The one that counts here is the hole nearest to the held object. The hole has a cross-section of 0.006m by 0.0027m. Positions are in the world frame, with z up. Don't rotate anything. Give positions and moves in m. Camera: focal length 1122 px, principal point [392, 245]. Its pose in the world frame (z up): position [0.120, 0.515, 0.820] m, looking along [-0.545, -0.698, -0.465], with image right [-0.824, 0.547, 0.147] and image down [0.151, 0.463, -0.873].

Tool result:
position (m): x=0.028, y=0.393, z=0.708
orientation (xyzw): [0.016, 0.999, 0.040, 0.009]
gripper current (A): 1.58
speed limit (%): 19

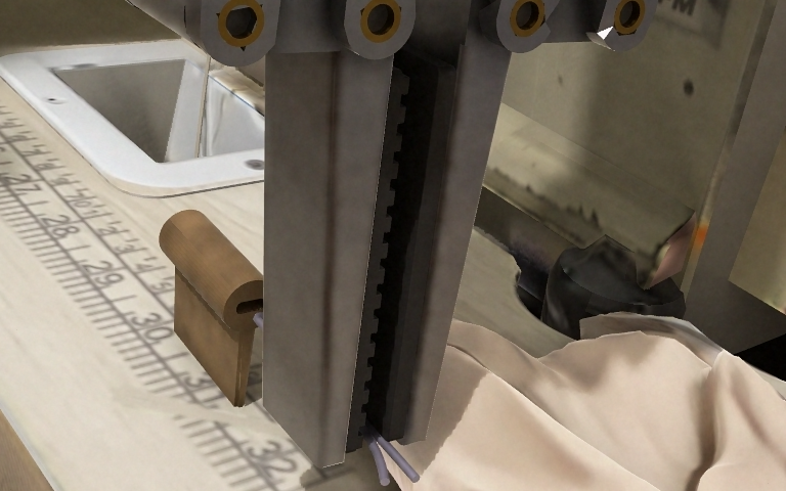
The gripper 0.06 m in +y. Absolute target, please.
x=0.028, y=0.453, z=0.708
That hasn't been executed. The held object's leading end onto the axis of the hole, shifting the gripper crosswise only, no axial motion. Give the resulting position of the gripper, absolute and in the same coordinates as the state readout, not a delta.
x=0.027, y=0.393, z=0.706
